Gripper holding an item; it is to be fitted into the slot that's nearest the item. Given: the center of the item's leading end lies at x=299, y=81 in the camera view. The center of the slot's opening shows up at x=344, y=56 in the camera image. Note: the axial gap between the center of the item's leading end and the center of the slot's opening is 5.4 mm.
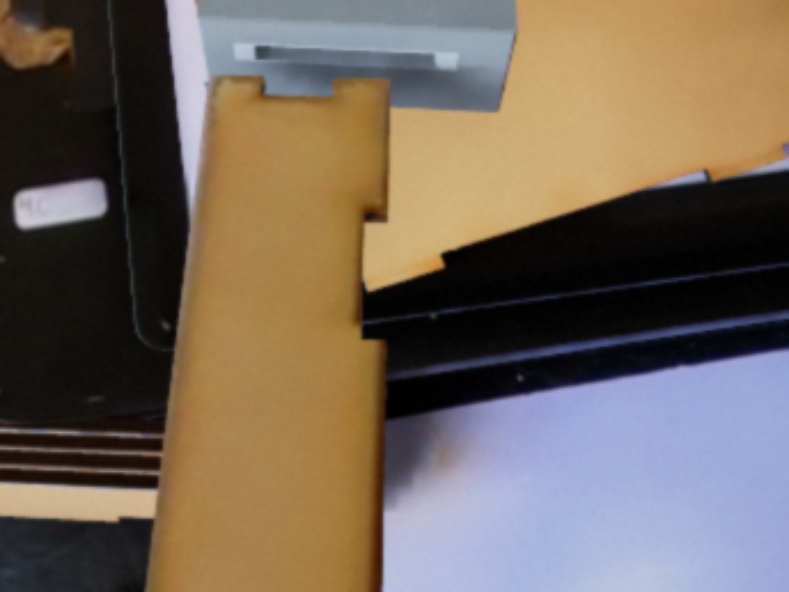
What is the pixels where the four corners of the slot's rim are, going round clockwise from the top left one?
x=253, y=45, x=437, y=53, x=435, y=67, x=255, y=59
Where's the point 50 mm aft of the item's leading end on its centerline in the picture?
x=272, y=459
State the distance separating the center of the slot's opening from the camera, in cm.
14.8 cm
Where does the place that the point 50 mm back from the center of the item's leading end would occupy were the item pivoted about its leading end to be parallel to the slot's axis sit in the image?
x=264, y=451
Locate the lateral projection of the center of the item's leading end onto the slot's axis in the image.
x=342, y=87
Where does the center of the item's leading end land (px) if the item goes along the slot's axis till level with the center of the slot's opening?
x=302, y=50
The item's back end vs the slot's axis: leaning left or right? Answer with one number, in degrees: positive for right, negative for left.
1.1
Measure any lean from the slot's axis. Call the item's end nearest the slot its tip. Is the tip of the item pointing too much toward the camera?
Yes
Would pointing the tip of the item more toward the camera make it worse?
Yes
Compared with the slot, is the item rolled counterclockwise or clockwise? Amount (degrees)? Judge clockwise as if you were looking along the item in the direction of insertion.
Counterclockwise, 2.3 degrees
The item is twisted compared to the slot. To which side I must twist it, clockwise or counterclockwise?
Clockwise
